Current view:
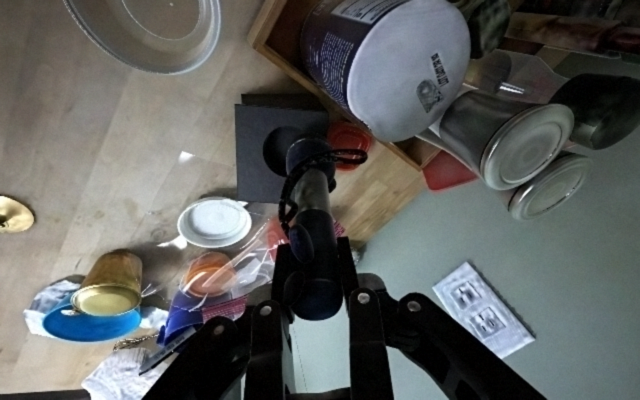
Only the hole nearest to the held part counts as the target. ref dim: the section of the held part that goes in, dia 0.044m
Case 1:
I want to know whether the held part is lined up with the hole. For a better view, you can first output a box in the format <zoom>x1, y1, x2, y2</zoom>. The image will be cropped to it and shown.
<zoom>140, 80, 430, 370</zoom>
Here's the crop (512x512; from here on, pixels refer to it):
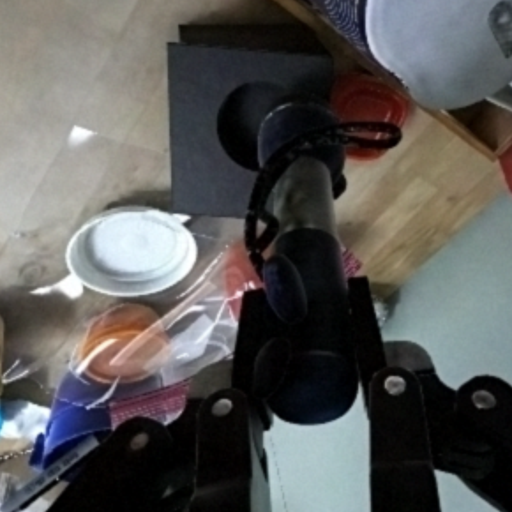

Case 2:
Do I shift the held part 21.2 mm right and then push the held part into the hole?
No. That move goes the wrong way. Swing the held part's tail end 2 degrees left and 19 degrees up in the image, pivoting on its leading end. Move the held part 21.2 mm left. Then guide it straight in.
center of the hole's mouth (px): (262, 128)
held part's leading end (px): (300, 129)
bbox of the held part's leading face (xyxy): [260, 91, 340, 163]
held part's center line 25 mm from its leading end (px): (302, 154)
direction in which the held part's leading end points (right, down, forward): [-0.05, -0.63, 0.78]
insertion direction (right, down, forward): [-0.01, -0.34, 0.94]

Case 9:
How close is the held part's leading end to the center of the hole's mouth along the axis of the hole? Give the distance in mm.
Can't tell exactly when looking along the axis: about 0 to 18 mm. A look from the side would settle it.
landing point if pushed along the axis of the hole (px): (301, 126)
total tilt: 19 degrees
